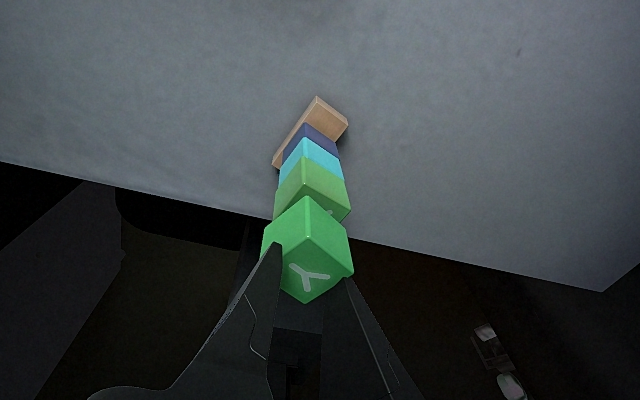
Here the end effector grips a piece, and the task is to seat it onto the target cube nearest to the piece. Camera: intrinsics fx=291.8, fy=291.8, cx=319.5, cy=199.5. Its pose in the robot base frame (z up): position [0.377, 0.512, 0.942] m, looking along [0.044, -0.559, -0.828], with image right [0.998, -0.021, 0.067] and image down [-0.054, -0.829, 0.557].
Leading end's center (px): [305, 228]
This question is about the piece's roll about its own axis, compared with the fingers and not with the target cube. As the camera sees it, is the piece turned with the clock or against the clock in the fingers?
with
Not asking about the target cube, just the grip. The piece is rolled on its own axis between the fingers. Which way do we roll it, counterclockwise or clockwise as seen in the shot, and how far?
Counterclockwise, 15.4°
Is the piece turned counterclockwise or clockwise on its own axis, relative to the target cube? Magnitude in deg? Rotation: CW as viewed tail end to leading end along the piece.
Clockwise, 13.0 degrees
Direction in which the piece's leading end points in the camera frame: [-0.06, -0.55, 0.83]
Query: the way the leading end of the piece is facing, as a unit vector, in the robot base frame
[0.01, -0.01, -1.00]
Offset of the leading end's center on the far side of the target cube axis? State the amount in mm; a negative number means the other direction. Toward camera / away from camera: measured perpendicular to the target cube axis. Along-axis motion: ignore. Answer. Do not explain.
4.5
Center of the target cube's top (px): [311, 217]
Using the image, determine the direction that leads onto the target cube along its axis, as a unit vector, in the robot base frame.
[0.00, 0.00, -1.00]
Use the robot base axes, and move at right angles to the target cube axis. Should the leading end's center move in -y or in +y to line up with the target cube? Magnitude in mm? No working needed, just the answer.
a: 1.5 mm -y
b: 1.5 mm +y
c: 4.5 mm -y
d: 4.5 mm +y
d
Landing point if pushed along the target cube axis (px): [305, 224]
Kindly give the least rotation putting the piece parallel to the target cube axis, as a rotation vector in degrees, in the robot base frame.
[0, 1, 0]
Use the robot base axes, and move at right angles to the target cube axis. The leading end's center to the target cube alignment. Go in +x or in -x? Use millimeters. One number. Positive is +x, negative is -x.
3.4
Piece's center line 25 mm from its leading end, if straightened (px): [306, 266]
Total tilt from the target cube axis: 0.8 degrees
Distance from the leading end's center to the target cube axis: 5.7 mm
